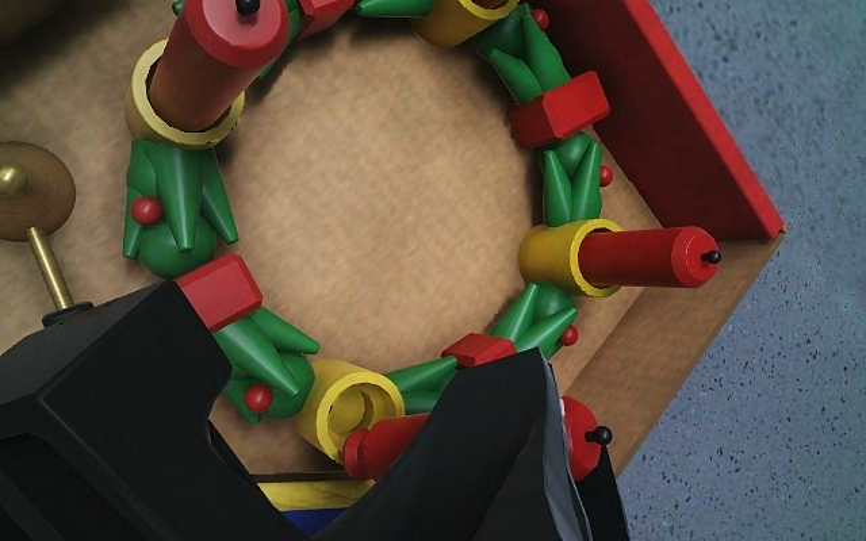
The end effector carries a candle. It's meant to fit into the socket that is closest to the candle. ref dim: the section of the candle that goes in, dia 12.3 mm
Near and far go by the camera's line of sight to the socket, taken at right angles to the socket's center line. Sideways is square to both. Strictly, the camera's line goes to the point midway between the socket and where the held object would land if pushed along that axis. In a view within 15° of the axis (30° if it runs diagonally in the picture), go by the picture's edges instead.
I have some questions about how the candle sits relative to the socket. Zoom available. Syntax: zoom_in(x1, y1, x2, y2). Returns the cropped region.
zoom_in(240, 330, 450, 540)
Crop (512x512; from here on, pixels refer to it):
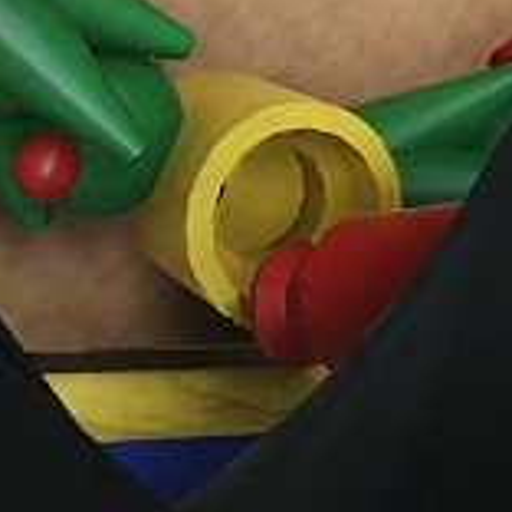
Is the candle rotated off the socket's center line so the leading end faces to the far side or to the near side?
near side
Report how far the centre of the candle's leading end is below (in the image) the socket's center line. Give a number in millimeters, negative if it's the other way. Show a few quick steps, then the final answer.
Leading end at (286, 305), socket at (298, 218)
Gap along the axis ≈ 4.7 mm
Pushed straight in, it lands at (270, 294)
Its miss has a component of 79.5 px toward the bottom of the picture
Scale that way ≈ 10.09 px/mm
Offset = 79.5 / 10.09 = 7.9 mm
Answer: 7.9
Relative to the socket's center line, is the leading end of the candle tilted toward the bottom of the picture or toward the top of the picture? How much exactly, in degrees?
25 deg down
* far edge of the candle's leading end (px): (324, 334)
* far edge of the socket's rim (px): (367, 260)
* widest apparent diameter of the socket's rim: 186 px
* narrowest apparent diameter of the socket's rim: 162 px
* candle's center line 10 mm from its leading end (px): (361, 299)
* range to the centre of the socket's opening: 17.7 cm
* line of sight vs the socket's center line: 25 deg
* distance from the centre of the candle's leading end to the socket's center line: 8.0 mm
